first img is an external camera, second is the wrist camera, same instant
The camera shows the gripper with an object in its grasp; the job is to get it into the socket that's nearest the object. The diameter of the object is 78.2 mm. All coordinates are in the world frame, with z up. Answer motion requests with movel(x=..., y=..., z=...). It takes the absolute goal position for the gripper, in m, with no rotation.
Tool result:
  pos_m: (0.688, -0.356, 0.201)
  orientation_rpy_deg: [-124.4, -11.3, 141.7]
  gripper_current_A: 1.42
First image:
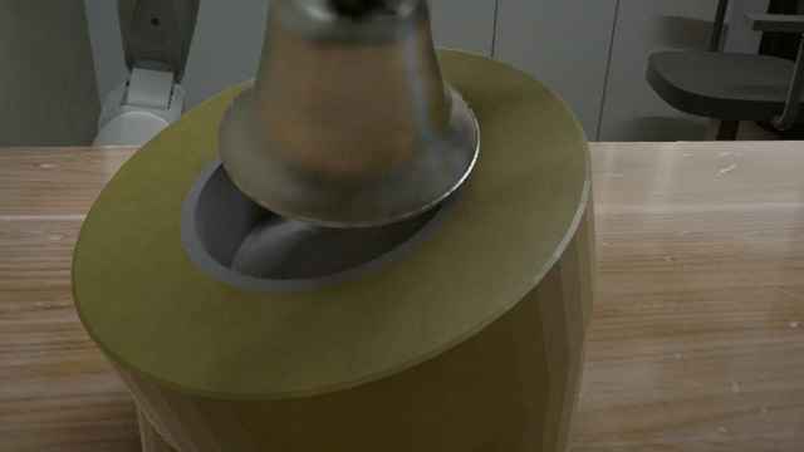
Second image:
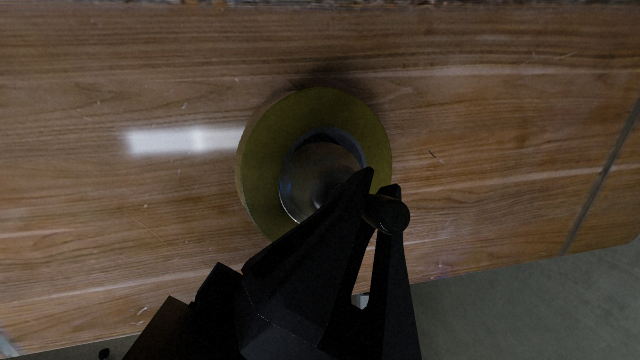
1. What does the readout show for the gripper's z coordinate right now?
0.201 m
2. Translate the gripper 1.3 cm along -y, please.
movel(x=0.688, y=-0.369, z=0.201)
